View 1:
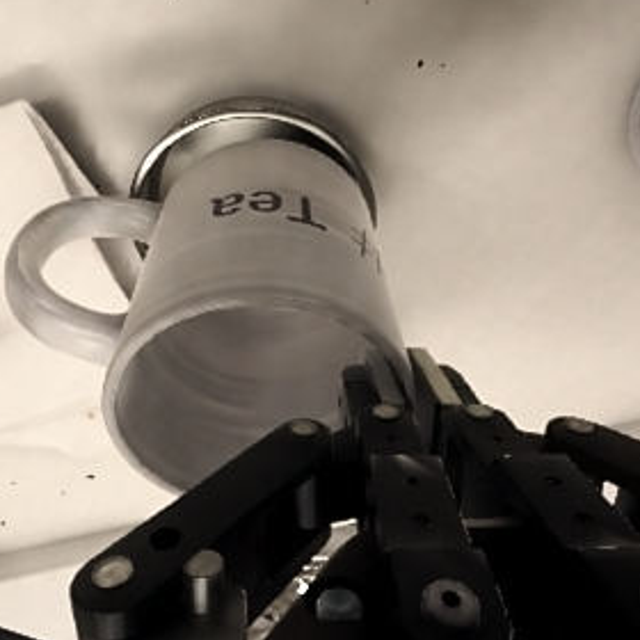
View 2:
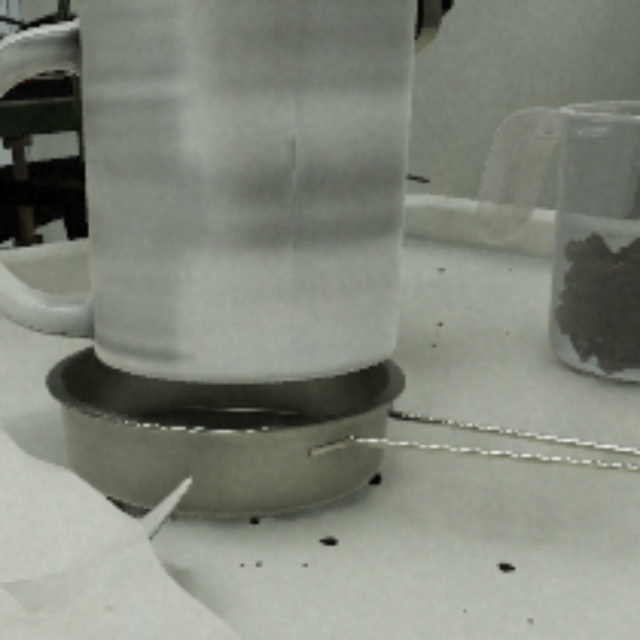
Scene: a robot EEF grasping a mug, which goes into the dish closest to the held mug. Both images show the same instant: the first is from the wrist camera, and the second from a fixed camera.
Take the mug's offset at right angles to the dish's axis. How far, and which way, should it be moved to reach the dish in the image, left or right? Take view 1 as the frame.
5.4 mm left
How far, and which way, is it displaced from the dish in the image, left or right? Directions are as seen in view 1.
5.4 mm right
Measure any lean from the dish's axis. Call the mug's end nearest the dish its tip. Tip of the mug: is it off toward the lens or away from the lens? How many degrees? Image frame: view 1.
Away from the lens, 3.3°
